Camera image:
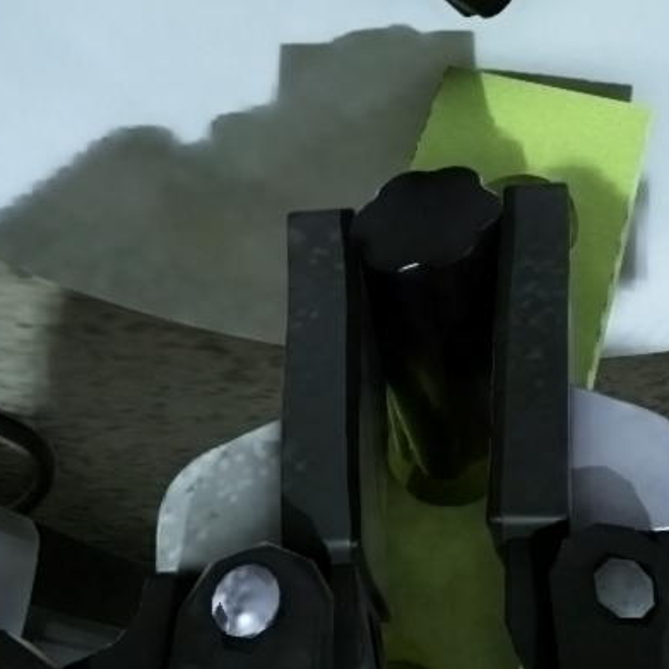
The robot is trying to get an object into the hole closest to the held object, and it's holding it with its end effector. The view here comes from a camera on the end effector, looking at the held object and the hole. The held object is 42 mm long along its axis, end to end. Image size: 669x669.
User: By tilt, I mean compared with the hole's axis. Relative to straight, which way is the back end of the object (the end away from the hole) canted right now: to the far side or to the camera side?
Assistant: Far side
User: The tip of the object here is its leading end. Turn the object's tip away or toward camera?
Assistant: away
